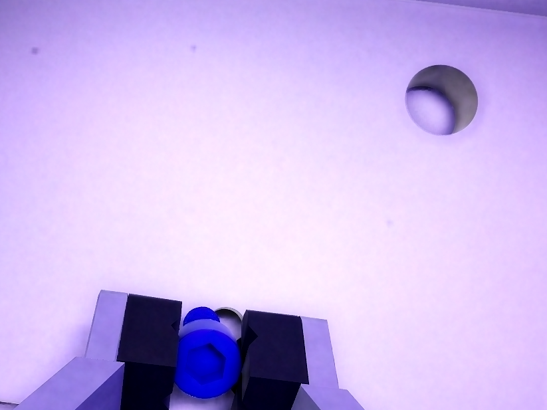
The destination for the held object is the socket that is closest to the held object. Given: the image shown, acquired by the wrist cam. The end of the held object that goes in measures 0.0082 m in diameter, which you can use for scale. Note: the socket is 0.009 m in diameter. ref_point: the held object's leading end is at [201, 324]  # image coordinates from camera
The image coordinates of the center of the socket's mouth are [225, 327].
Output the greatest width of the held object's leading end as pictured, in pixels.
38

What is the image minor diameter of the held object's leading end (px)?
36

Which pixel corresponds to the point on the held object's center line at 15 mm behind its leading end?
[204, 343]

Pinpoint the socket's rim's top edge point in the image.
[225, 307]

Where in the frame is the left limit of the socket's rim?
[205, 327]

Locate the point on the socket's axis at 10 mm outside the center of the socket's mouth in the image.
[227, 328]

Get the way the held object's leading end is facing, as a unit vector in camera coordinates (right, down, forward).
[-0.04, -0.13, 0.99]

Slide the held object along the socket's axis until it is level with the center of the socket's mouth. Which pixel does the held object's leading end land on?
[201, 324]

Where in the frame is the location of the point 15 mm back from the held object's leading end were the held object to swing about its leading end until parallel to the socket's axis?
[200, 325]

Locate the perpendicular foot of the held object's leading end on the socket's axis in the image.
[226, 327]

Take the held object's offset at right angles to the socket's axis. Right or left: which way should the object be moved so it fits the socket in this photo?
right

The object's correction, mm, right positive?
5 mm

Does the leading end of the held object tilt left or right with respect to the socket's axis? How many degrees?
2° left

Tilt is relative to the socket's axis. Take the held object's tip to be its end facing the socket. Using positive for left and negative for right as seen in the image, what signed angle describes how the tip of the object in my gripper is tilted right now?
2°

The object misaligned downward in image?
No

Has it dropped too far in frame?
No

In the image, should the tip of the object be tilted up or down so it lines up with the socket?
down
